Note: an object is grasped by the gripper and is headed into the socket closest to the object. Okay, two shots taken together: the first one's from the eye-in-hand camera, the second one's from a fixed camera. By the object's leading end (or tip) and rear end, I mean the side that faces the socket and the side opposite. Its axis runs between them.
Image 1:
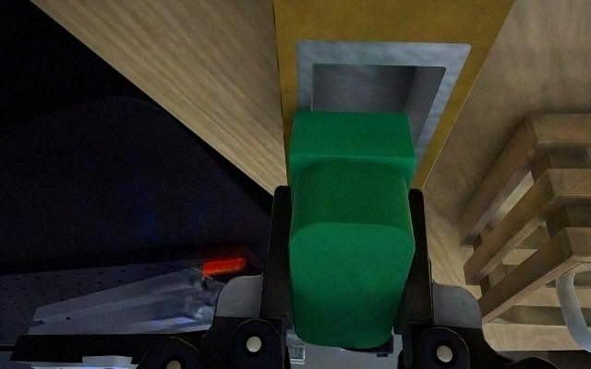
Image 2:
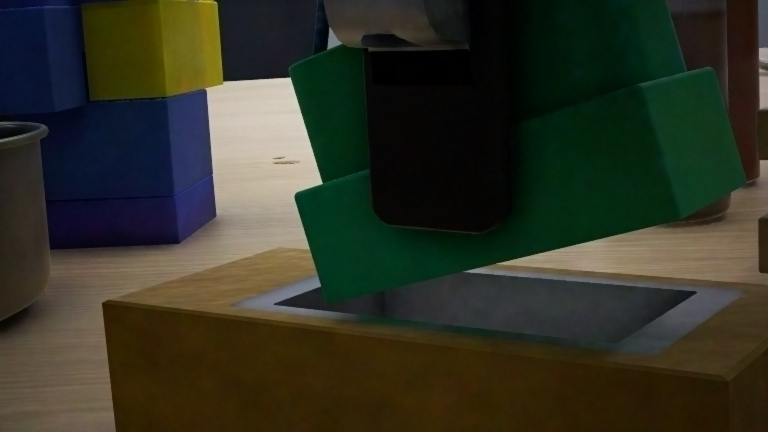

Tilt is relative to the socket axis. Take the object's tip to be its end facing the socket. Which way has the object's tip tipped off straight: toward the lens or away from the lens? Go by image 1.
Away from the lens, by 15°.
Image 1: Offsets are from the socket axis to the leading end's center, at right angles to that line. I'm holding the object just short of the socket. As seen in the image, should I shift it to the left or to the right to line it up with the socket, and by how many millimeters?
To the right, 6 mm
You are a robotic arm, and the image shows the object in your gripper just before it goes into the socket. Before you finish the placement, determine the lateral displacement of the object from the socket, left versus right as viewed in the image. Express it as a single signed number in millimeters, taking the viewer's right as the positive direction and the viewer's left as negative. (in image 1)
-6 mm
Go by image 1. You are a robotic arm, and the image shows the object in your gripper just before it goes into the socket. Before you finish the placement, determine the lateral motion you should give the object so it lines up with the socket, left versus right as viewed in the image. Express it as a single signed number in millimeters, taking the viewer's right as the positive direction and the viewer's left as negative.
+6 mm
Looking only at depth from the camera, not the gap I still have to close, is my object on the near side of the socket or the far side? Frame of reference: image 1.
It's on the far side.
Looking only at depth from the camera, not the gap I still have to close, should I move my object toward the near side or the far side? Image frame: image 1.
Toward the near side.
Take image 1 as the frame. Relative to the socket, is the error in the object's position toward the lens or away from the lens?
Away from the lens
